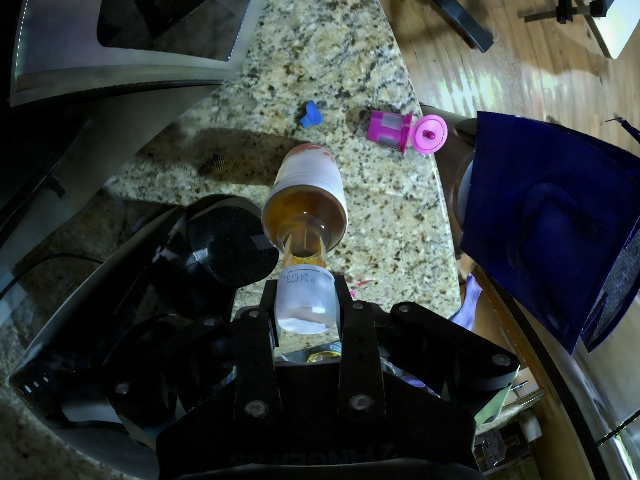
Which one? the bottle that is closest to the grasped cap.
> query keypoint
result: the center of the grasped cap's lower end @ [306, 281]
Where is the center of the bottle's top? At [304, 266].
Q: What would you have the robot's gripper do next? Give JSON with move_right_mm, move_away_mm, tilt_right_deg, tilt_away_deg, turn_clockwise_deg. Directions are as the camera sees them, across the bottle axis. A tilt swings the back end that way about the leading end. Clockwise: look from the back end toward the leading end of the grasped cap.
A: {"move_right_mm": -1.5, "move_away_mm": 1.5, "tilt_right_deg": -1, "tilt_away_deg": -15, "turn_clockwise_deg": 0}

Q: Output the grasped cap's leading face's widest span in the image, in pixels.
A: 57

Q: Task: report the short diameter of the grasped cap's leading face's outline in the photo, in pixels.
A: 33

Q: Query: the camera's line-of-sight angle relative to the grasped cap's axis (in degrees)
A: 55

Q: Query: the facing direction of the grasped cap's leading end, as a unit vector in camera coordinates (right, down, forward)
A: [-0.01, -0.72, 0.69]

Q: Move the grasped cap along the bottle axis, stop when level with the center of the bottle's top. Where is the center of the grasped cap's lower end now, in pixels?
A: [306, 264]

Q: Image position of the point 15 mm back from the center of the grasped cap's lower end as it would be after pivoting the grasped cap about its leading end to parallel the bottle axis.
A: [305, 300]
